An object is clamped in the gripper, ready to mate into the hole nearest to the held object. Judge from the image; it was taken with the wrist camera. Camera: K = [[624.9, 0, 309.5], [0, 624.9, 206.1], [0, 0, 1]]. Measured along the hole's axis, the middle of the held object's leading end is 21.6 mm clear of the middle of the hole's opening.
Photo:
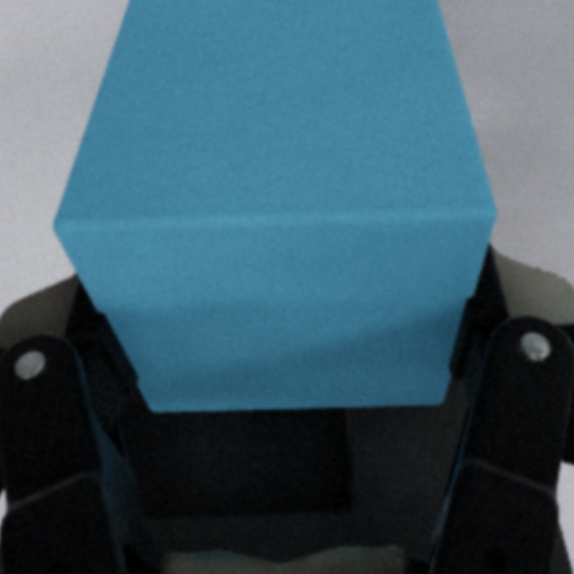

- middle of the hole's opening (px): (219, 378)
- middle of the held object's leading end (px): (296, 286)
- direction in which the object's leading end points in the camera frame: [0.04, 0.66, 0.75]
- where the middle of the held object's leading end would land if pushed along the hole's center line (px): (300, 335)
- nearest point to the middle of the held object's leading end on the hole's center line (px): (206, 331)

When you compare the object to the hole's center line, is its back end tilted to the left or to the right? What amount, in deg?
0.8 degrees left

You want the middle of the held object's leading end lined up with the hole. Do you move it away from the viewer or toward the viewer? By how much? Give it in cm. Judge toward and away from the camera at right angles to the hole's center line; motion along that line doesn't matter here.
0.8 cm toward

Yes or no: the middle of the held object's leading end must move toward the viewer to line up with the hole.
yes

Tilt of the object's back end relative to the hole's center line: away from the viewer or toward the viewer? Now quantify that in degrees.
1.3 degrees toward

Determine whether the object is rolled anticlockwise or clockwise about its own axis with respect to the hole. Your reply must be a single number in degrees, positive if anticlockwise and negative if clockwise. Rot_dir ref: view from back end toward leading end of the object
-0.6

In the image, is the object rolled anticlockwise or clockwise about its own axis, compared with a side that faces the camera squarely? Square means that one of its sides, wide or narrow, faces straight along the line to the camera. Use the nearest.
clockwise
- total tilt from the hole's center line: 1.5 degrees
